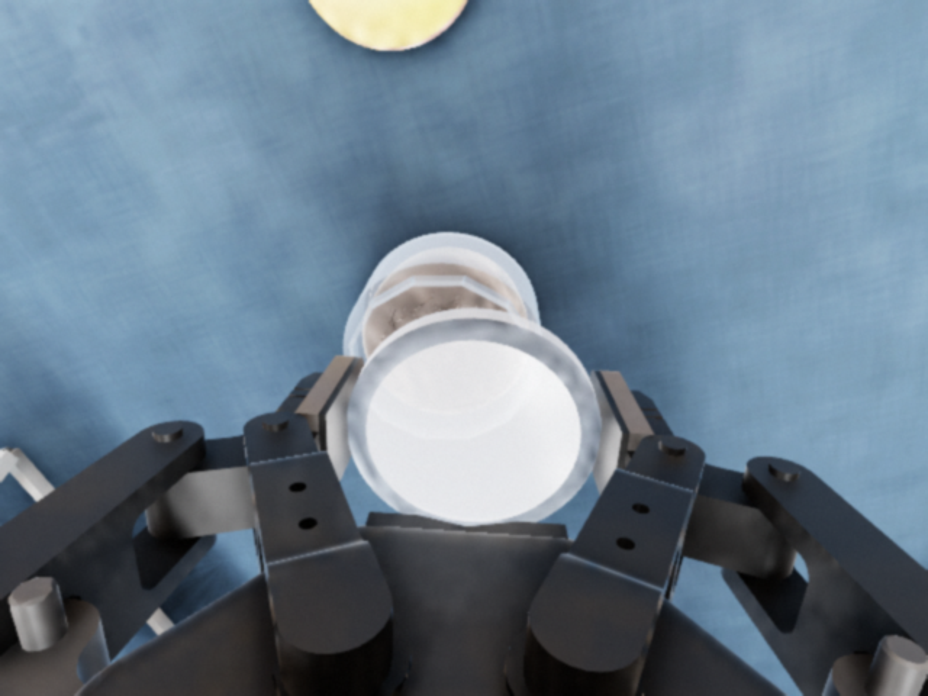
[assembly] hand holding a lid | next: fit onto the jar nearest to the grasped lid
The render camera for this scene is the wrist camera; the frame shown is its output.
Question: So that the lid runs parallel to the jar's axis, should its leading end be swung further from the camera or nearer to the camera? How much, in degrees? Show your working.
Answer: Leading end at (473, 422)
10 mm back along its center line: (471, 445)
If it were straight, that would be at (471, 447)
The difference has a component of 2.5 px nearer to the camera
At about 3.34 px/mm, that's 2.5 / 3.34 = 0.7 mm
Its back end leans asin(0.7 / 10) = 4° that way, so its leading end points further from the camera
Answer: Nearer, 4 degrees
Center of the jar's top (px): (441, 366)
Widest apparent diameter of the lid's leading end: 245 px
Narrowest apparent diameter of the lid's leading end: 209 px
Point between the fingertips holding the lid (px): (475, 399)
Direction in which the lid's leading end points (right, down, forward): [0.05, -0.42, 0.91]
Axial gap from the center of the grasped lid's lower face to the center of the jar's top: 26.4 mm
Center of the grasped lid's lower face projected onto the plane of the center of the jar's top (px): (476, 368)
